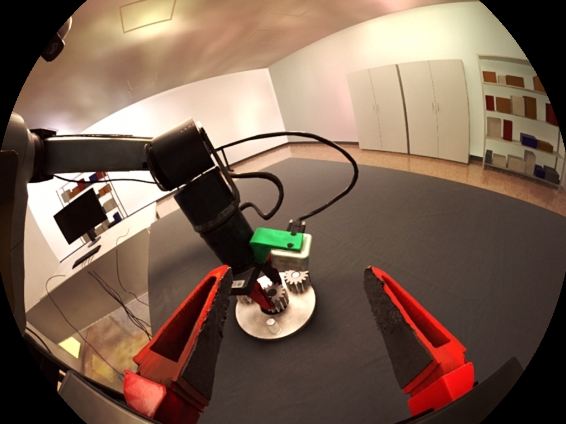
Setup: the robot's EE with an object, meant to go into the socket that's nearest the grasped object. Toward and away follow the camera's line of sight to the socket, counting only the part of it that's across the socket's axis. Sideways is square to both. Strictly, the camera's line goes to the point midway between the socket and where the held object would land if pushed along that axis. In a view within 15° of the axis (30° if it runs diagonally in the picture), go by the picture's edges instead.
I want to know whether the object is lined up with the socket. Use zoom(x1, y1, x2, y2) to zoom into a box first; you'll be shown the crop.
zoom(230, 250, 330, 350)
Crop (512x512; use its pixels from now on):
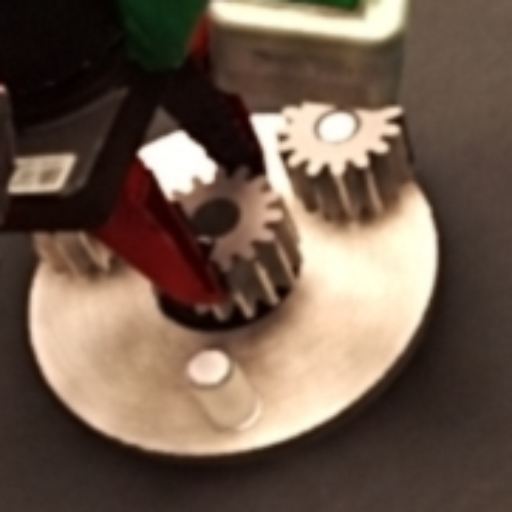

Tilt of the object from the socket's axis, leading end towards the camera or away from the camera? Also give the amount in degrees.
1° away

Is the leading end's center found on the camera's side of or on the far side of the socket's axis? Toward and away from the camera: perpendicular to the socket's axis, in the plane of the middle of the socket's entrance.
camera's side

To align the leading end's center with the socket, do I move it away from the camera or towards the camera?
away
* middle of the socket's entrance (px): x=224, y=267
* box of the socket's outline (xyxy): [151, 208, 300, 331]
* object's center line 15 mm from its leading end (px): x=225, y=237
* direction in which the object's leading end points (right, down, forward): [0.25, 0.84, 0.47]
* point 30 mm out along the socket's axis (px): x=197, y=212
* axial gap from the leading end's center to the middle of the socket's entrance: 7.8 mm
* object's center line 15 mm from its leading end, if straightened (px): x=225, y=237
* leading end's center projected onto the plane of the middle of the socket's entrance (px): x=245, y=278
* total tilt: 1°
